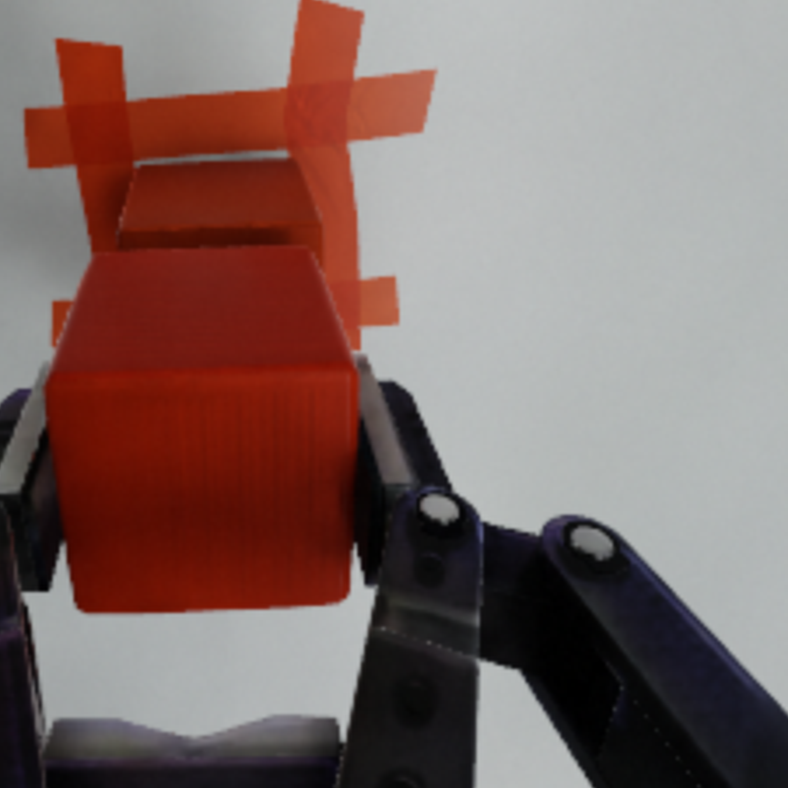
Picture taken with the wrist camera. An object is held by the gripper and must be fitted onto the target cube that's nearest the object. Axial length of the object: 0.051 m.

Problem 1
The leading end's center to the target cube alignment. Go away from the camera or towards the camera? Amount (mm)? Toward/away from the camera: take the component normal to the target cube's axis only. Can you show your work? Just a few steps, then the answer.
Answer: Leading end at (206, 345), target cube at (224, 318)
Gap along the axis ≈ 9.9 mm
Pushed straight on, it lands at (206, 322)
Its miss has a component of 4.1 px away from the camera
Scale that way ≈ 3.52 px/mm
Offset = 4.1 / 3.52 = 1.2 mm
=> towards, 1.2 mm
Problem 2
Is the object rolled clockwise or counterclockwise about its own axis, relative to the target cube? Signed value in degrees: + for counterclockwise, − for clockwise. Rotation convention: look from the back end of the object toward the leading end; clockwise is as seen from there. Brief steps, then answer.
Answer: Across its leading end, its midline runs from (99, 349) to (313, 342)
Matched to the target cube, that would run from (99, 350) to (313, 341)
So it's rolled about 1° clockwise
=> -1
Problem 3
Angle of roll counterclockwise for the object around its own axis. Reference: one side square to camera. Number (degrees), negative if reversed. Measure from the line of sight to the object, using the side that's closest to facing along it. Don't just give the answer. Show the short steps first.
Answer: Across its leading end, its midline runs from (99, 349) to (313, 342)
Square to the camera, that would run from (99, 344) to (313, 347)
So it's rolled about 3° counterclockwise
=> 3
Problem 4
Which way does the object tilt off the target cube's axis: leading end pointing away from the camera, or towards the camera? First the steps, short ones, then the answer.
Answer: If it were straight, the object would be seen about 34° from end-on
It's seen about 30° from end-on
Its back end leans 34 - 30 = 4° towards the camera, so its leading end points away from the camera
=> away
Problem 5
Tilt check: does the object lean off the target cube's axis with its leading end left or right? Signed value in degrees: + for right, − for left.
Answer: 0
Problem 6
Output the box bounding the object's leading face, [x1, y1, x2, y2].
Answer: [89, 241, 315, 438]
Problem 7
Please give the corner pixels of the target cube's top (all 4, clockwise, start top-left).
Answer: (113, 230), (326, 222), (322, 397), (133, 404)
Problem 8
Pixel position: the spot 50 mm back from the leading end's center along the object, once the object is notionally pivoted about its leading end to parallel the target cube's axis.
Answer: (203, 515)
